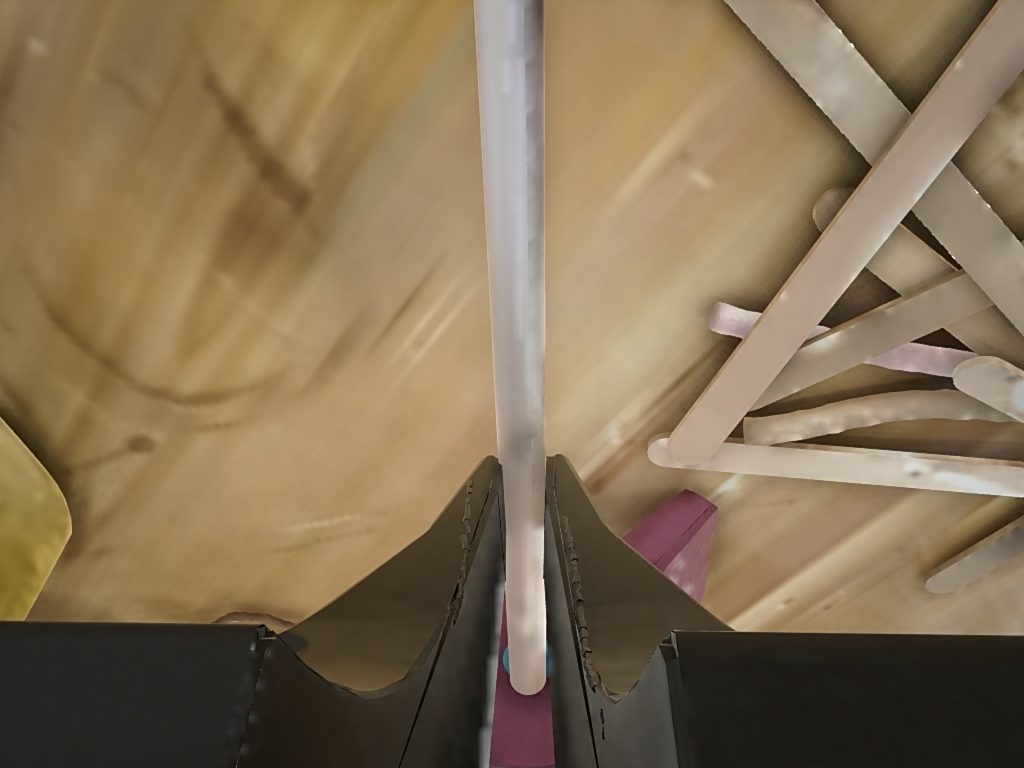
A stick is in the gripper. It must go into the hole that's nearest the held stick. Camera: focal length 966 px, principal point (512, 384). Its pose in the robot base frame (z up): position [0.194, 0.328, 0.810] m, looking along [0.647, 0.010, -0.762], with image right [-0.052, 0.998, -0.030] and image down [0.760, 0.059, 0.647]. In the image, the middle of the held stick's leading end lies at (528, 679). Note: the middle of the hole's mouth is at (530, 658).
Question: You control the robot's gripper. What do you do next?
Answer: Tilt the stick's back end 4 degrees further from the camera, pivoting on its leading end. Shift the stick 6 mm further from the camera. Then push it straight in.
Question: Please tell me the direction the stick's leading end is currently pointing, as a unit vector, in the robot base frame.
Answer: [0.99, 0.08, -0.07]
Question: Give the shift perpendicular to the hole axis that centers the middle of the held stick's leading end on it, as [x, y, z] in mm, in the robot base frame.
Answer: [0.0, 0.3, -6.2]
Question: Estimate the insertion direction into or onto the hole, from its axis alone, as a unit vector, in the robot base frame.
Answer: [1.00, 0.08, 0.00]
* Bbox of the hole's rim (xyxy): [507, 639, 552, 678]
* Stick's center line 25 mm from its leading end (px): (526, 607)
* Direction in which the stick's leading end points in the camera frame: [0.03, 0.72, 0.70]
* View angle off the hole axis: 34 degrees
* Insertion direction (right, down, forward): [0.03, 0.76, 0.65]
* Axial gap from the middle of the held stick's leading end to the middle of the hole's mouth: 2 mm
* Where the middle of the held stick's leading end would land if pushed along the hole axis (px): (528, 685)
